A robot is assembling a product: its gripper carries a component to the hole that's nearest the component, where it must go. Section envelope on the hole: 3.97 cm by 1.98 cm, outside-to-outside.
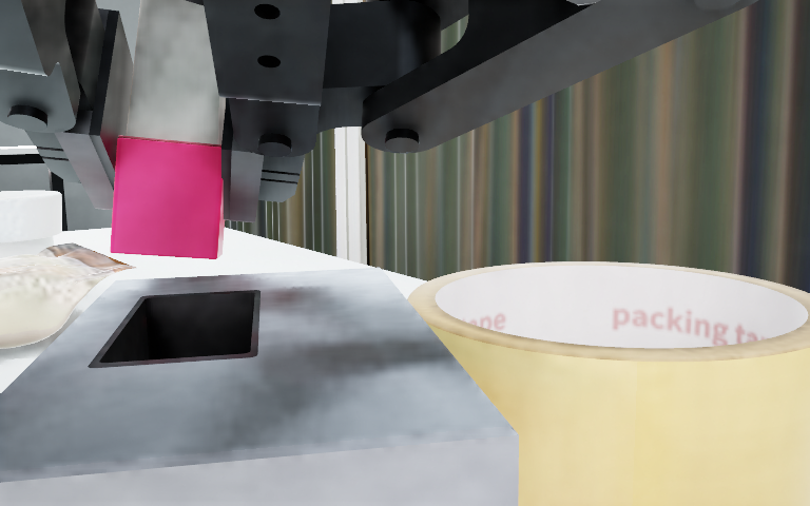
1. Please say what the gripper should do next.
Tilt the component's tail end 7° to the left and 8° nearer to the camera, pivoting on its lower end. Shift the component 2.0 mm to the right and 26.5 mm nearer to the camera. Then guide it straight in.

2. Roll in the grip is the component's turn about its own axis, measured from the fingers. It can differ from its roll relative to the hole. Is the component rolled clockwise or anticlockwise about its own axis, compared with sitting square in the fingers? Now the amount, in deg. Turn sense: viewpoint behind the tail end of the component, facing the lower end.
anticlockwise, 1°

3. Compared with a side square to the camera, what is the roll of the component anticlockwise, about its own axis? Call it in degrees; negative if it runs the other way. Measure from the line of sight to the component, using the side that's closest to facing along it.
-5

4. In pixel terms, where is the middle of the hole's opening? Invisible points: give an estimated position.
(190, 321)

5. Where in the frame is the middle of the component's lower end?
(173, 254)

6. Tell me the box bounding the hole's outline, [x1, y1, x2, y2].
[97, 292, 255, 363]

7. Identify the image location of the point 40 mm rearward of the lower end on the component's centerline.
(187, 46)

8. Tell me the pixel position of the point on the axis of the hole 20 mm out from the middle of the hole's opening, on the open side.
(182, 197)

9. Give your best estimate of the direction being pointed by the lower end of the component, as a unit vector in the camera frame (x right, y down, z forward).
[-0.07, 1.00, 0.00]

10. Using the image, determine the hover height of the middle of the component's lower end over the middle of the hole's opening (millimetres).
6.9 mm

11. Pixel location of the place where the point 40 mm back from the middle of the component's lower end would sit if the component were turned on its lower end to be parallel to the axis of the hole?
(158, 39)

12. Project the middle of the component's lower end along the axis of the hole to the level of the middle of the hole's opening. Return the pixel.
(176, 289)

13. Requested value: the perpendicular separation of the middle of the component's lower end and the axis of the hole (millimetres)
26.6 mm
